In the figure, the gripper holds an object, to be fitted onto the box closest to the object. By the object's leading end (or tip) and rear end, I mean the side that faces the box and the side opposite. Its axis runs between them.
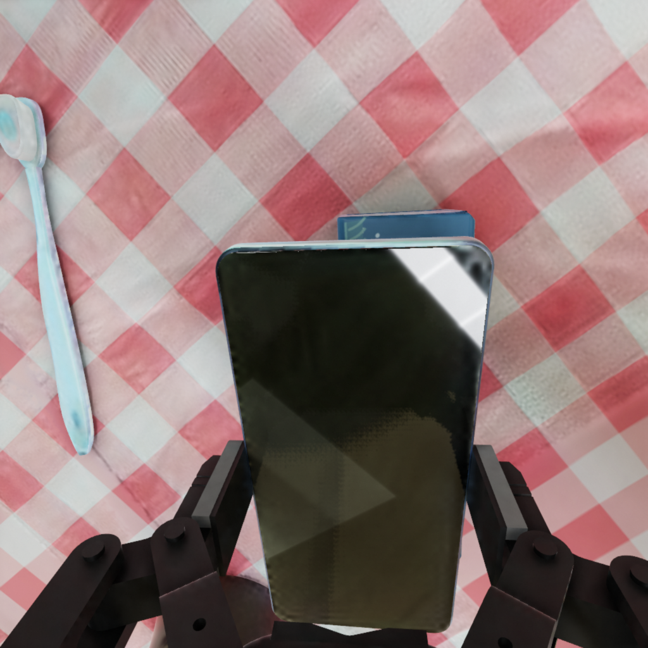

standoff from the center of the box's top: 33 mm

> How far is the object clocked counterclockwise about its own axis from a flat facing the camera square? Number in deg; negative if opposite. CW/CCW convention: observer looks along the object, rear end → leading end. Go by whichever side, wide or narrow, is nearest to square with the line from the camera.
2
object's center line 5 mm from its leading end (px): (356, 474)
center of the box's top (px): (406, 410)
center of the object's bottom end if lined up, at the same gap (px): (417, 454)

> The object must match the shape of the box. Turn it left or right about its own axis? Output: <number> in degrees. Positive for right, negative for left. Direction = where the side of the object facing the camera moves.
-1

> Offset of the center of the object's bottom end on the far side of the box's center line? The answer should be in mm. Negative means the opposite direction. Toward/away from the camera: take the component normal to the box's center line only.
2

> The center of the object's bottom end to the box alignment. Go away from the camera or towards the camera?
towards
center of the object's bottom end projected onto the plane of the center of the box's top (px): (356, 419)

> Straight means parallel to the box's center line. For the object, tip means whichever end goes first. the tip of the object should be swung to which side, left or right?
left
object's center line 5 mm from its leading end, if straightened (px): (356, 473)

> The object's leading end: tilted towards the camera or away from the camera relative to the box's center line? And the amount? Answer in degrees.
8° towards
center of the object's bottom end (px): (356, 464)
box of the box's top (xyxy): [339, 209, 475, 565]
